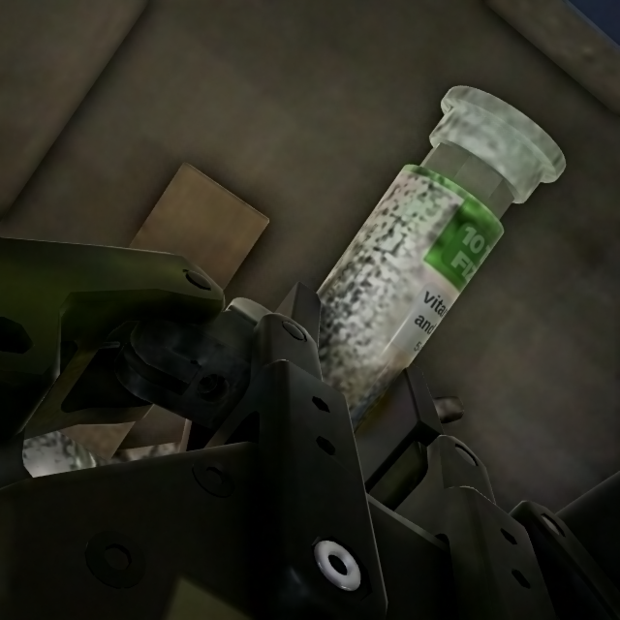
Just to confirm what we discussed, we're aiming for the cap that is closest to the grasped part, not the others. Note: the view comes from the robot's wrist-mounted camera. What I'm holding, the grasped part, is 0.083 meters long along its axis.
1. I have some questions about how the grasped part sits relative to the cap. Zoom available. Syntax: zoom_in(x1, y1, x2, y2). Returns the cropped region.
zoom_in(280, 110, 620, 450)
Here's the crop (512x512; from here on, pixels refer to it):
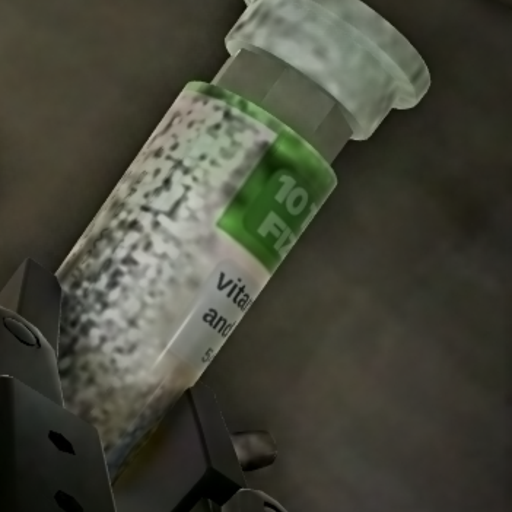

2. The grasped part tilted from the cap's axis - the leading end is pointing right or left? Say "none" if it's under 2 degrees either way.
none

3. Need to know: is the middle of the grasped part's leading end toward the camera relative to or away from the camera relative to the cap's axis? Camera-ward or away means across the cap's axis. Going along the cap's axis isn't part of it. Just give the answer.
toward

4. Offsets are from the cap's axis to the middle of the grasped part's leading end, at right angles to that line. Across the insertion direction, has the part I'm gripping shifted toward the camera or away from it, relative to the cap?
It has shifted toward the camera.

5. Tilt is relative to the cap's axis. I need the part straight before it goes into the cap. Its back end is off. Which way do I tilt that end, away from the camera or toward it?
Away from the camera.

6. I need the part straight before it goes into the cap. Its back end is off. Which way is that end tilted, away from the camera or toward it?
Toward the camera.

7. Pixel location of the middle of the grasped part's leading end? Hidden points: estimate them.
x=289, y=94

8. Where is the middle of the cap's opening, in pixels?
x=295, y=89

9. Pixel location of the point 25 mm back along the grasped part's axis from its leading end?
x=199, y=220

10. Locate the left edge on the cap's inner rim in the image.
x=226, y=41

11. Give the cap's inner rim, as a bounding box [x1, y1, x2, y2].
[228, 38, 364, 138]

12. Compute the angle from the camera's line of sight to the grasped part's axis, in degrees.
74

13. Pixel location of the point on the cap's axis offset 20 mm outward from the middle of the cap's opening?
x=220, y=189

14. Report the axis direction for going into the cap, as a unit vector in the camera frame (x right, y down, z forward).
[0.59, -0.80, -0.12]

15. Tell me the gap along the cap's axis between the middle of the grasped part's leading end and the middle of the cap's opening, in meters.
0.0015

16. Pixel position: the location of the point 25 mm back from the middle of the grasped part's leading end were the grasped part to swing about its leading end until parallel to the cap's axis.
x=196, y=219

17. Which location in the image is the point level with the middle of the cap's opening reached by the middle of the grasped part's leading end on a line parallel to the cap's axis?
x=295, y=86
